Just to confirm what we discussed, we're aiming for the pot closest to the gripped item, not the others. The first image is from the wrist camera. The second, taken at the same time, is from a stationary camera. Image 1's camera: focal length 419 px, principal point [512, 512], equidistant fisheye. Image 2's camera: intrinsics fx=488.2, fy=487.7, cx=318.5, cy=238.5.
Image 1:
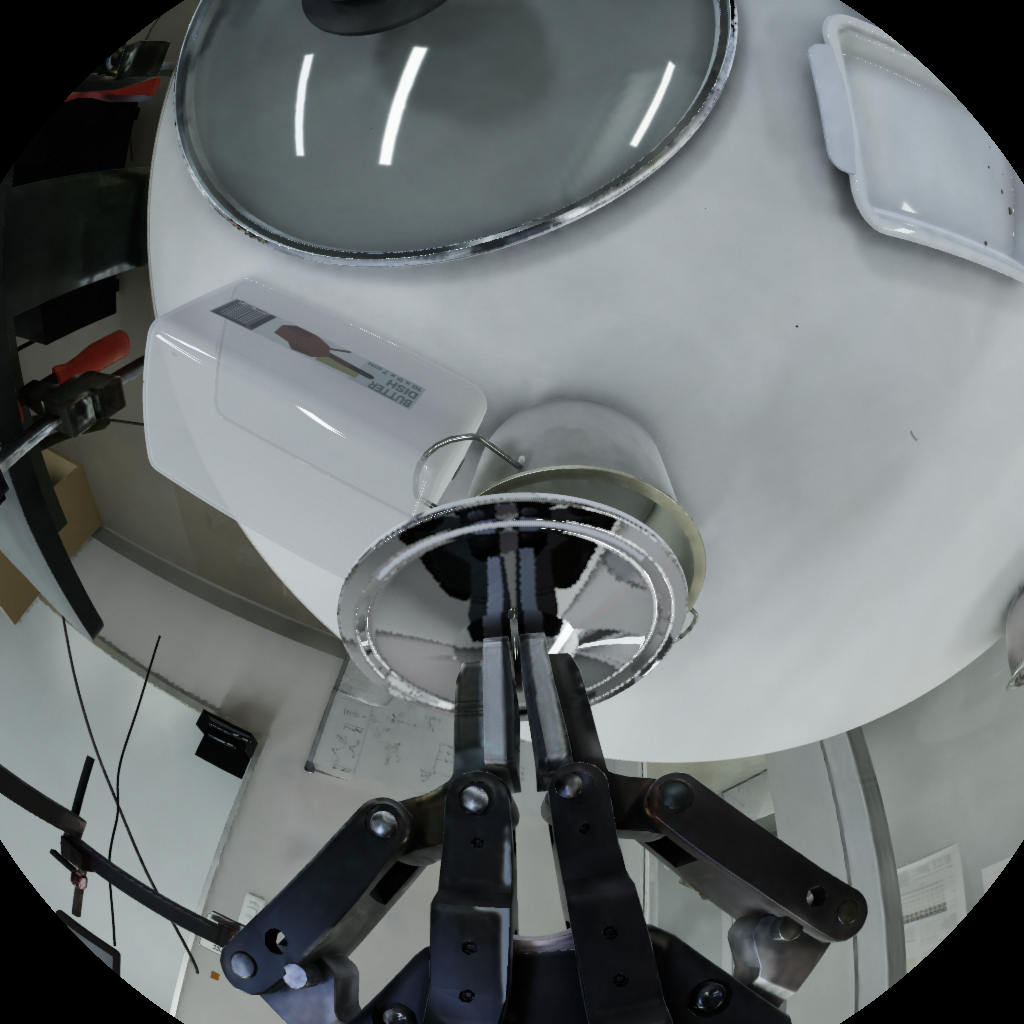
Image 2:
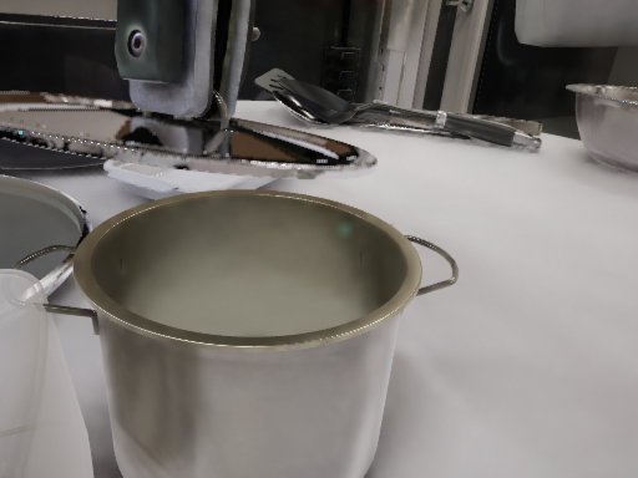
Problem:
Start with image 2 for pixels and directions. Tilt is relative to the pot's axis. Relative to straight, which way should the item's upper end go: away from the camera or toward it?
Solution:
Its upper end should go toward the camera.
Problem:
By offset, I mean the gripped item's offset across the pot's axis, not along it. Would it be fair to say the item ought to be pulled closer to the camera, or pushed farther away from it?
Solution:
pushed
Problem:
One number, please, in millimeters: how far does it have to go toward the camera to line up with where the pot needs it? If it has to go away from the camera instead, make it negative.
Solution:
-3 mm
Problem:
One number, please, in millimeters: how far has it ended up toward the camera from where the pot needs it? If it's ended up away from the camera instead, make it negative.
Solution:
+3 mm
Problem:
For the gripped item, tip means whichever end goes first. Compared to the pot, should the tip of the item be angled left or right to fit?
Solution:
Right.
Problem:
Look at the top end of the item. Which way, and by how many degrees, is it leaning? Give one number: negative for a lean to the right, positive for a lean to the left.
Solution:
-7°
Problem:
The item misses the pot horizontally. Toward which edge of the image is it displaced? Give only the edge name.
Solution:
left
